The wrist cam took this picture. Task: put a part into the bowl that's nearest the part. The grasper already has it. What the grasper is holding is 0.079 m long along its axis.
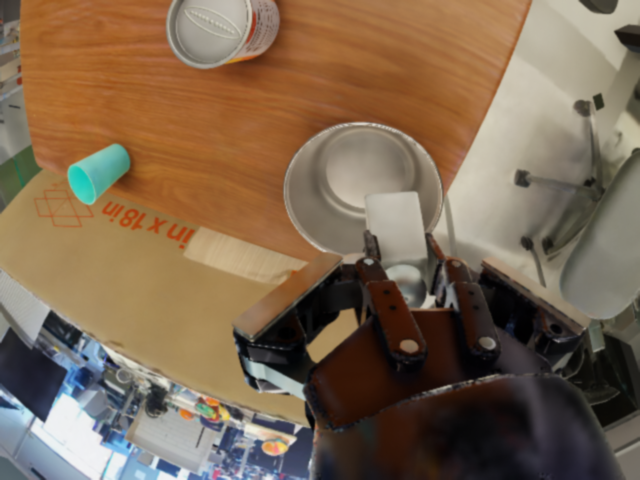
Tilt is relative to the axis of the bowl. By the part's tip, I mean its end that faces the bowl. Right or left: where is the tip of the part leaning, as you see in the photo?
left
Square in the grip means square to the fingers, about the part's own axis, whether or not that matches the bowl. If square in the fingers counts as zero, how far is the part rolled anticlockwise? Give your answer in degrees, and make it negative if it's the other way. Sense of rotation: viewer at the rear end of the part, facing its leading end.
8
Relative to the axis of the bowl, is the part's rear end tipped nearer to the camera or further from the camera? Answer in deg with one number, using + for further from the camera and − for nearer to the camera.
6
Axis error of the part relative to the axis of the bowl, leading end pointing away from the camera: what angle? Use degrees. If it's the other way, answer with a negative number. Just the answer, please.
-6
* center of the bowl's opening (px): (362, 202)
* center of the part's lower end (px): (391, 213)
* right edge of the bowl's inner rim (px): (439, 207)
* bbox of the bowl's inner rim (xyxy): [285, 125, 440, 261]
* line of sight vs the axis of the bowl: 30 degrees
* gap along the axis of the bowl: 11.5 mm
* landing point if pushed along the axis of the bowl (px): (390, 204)
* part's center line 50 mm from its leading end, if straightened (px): (391, 261)
